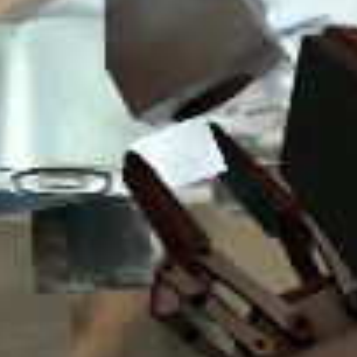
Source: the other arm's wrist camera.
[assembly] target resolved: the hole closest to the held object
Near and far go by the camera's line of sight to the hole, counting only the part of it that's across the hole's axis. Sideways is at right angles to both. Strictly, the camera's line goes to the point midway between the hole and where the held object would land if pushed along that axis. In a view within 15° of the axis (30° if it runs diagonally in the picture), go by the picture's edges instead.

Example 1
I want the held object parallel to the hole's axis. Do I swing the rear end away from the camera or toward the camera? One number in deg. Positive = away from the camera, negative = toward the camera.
-9
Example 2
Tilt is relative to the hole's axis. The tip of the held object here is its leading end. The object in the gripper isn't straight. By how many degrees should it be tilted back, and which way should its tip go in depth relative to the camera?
9°, tip away from the camera
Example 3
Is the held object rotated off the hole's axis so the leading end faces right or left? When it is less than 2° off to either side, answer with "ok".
Right
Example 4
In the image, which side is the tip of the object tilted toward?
Right
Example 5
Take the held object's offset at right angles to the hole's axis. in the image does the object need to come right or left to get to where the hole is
right
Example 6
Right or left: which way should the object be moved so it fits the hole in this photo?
right
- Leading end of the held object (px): [167, 130]
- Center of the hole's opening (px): [211, 99]
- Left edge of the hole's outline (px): [172, 119]
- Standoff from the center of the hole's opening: 4.2 mm
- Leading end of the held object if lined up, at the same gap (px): [216, 106]
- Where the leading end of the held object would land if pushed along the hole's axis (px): [163, 123]
